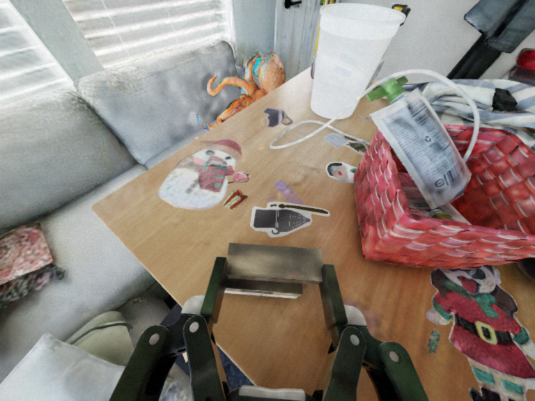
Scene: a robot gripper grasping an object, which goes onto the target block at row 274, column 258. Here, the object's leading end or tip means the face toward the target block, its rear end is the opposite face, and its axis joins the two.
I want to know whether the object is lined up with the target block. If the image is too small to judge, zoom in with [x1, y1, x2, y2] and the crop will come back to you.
[140, 110, 380, 350]
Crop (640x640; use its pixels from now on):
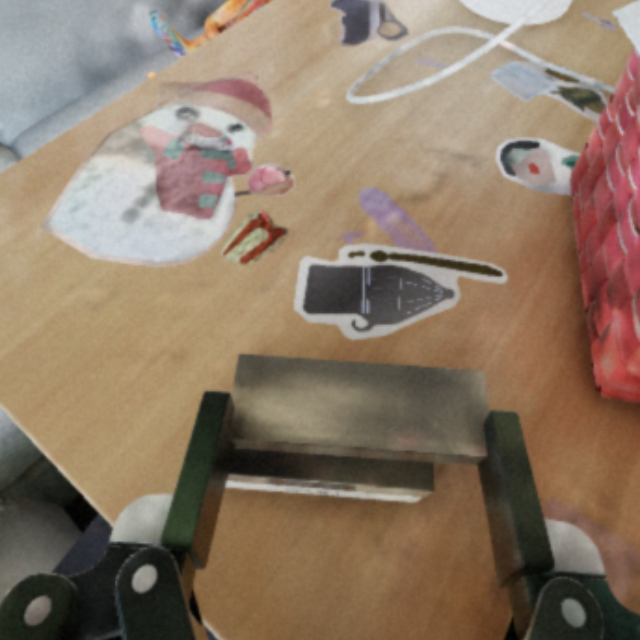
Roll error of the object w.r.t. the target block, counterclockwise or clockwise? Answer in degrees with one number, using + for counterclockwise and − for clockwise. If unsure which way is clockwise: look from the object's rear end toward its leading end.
0
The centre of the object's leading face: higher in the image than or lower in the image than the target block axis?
higher
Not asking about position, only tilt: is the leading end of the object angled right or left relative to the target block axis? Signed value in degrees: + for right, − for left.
0
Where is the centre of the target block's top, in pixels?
[315, 439]
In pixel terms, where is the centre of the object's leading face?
[357, 415]
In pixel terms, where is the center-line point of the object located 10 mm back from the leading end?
[359, 406]
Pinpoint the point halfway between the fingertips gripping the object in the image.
[359, 391]
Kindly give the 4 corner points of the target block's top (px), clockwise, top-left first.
[207, 390], [432, 408], [435, 492], [188, 472]
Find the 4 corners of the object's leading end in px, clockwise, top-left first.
[245, 368], [473, 384], [480, 466], [231, 448]
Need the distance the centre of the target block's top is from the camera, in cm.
16.5 cm
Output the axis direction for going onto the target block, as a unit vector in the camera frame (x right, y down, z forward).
[-0.02, 0.57, 0.82]
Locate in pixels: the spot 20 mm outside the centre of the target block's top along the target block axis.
[314, 423]
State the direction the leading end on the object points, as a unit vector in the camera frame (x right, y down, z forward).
[-0.02, 0.55, 0.83]
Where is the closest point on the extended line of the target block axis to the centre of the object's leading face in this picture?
[315, 433]
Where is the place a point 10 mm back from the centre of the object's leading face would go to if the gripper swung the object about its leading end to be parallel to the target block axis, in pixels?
[358, 406]
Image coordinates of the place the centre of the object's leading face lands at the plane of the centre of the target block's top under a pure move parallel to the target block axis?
[356, 420]
